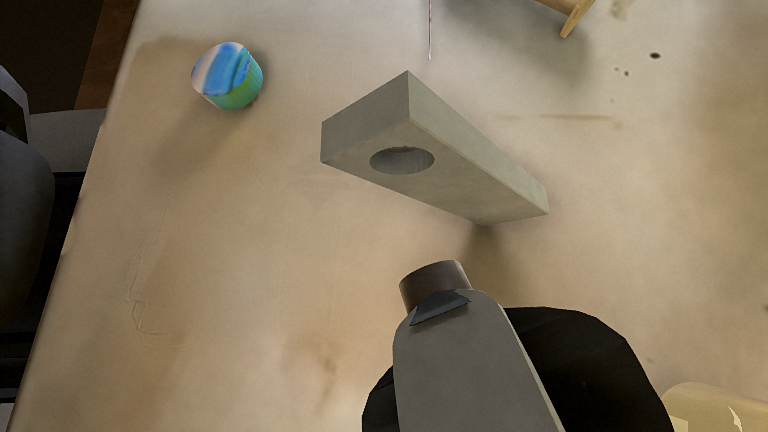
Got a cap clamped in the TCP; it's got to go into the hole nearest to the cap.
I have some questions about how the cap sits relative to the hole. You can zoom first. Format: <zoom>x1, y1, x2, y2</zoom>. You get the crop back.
<zoom>290, 90, 540, 340</zoom>
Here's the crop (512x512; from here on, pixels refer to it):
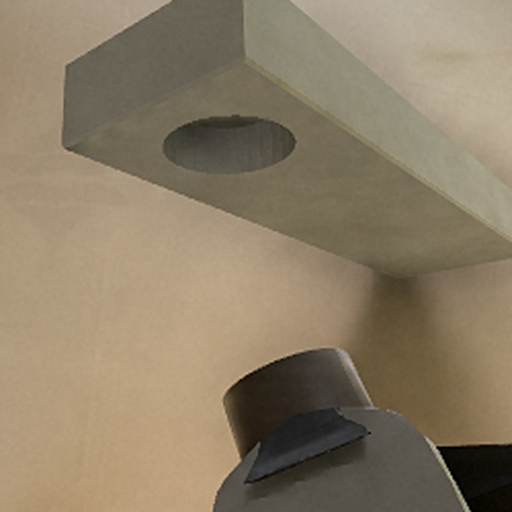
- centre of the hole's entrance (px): (228, 147)
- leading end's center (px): (285, 380)
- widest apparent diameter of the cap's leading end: 135 px
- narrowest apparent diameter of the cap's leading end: 41 px
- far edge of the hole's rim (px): (231, 173)
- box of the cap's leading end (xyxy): [222, 347, 349, 409]
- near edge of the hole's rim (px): (224, 115)
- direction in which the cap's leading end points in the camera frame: [-0.29, -0.81, 0.50]
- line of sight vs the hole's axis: 65 deg
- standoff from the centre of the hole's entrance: 27.6 mm
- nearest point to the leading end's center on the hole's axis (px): (236, 380)
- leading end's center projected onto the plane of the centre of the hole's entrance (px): (273, 151)

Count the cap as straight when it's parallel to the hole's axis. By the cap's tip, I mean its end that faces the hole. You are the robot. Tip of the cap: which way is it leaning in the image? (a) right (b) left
b

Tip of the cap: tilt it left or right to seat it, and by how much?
Right by 18°

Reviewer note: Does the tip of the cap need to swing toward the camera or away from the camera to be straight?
The tip needs to swing 14° toward the camera.

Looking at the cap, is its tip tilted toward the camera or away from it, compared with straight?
away

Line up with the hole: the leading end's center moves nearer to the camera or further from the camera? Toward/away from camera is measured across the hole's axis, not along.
nearer
